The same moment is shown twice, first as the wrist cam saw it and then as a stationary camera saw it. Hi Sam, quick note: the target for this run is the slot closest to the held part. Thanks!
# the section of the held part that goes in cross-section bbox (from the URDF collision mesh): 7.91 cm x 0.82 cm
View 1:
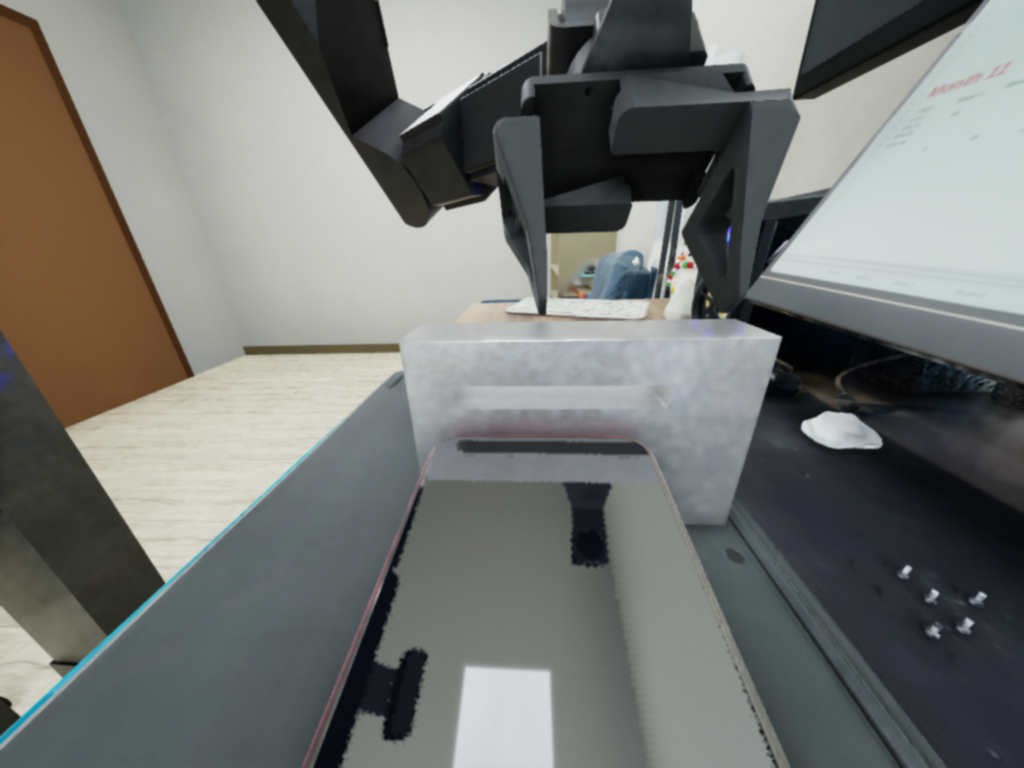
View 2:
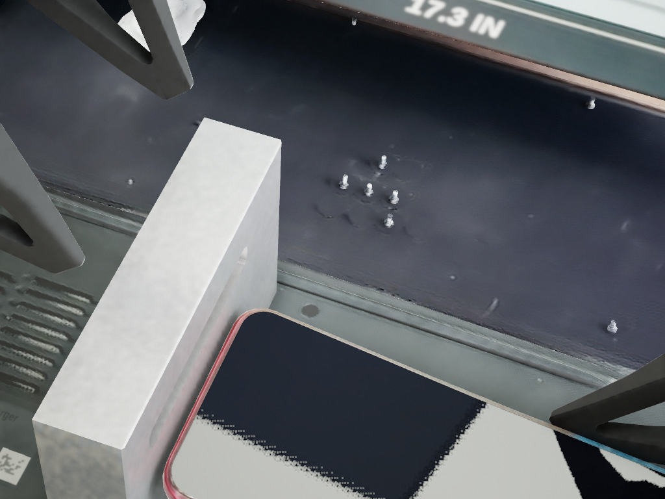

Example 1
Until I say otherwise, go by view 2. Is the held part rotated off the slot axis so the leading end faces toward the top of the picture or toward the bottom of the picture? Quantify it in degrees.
up, 4°

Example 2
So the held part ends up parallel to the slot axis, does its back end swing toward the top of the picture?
yes

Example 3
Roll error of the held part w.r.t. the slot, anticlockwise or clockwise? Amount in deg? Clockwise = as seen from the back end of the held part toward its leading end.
0°

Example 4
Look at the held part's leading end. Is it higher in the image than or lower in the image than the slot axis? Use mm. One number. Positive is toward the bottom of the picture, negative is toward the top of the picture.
15.0

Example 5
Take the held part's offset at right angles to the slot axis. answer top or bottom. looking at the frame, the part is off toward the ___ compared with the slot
bottom

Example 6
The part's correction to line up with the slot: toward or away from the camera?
Toward

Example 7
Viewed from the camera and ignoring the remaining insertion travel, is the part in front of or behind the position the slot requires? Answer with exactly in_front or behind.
behind

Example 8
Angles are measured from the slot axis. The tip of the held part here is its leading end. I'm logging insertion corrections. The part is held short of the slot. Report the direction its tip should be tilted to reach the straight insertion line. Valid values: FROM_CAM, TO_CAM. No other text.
FROM_CAM

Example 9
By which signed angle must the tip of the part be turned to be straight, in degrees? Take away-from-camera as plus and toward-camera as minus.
+7°
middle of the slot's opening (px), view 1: [558, 397]
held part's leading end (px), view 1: [538, 440]
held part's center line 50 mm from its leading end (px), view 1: [545, 573]
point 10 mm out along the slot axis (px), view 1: [561, 410]
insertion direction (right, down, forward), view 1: [0.05, -0.40, 0.92]
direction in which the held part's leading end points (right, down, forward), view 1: [0.04, -0.51, 0.86]
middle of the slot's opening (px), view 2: [200, 343]
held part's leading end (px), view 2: [200, 393]
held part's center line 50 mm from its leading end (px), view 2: [344, 451]
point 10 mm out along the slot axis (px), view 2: [230, 352]
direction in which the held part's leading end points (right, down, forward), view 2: [-0.93, -0.36, 0.07]
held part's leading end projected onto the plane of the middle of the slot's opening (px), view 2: [193, 390]
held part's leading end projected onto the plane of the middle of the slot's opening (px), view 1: [538, 437]
